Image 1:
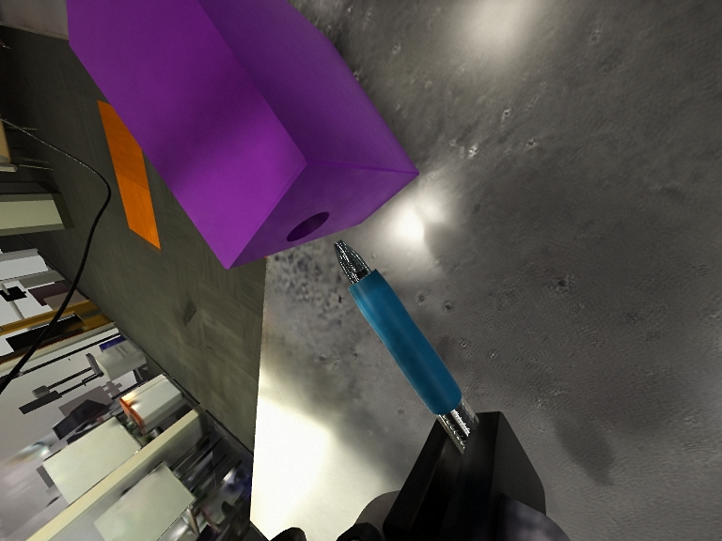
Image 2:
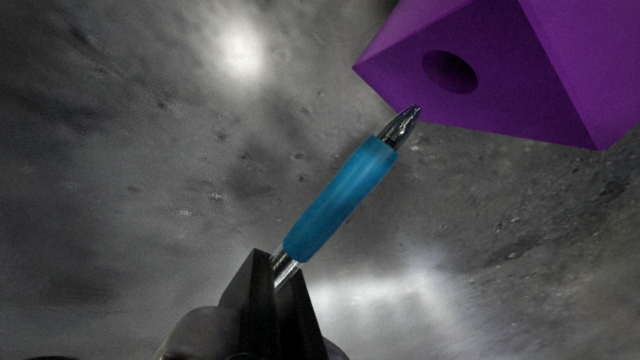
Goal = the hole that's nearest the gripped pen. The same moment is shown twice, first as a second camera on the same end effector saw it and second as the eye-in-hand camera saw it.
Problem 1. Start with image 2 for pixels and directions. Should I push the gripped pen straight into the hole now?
No. Shift the gripped pen 5 mm nearer to the camera. Then push it straight in.
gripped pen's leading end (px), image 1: (337, 242)
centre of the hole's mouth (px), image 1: (308, 227)
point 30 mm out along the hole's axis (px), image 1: (370, 317)
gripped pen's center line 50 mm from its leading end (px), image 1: (436, 387)
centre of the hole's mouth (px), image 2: (447, 73)
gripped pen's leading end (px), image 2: (417, 107)
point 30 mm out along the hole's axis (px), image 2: (359, 175)
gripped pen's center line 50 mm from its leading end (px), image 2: (304, 240)
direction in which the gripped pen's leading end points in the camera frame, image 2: [0.60, -0.76, -0.23]
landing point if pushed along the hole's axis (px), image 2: (439, 81)
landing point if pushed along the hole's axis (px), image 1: (322, 220)
